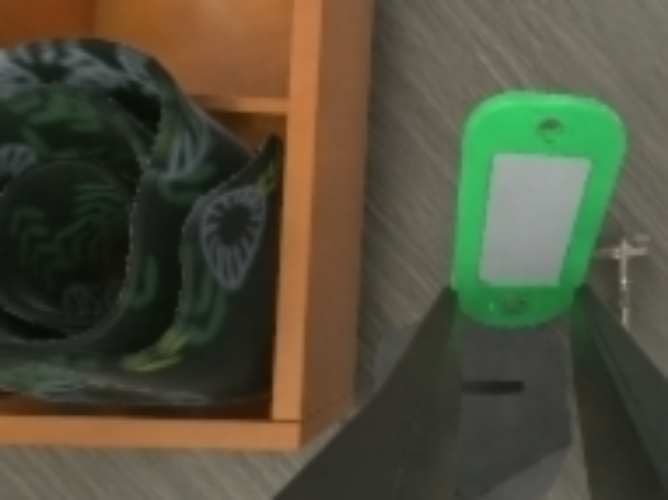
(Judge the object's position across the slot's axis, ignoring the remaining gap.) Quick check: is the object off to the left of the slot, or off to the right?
It's off to the right.
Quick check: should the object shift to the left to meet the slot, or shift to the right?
It should shift to the left.
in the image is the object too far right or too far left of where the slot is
too far right
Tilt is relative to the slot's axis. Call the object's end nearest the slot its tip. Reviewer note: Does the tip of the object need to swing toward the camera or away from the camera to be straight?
The tip needs to swing 2° away from the camera.
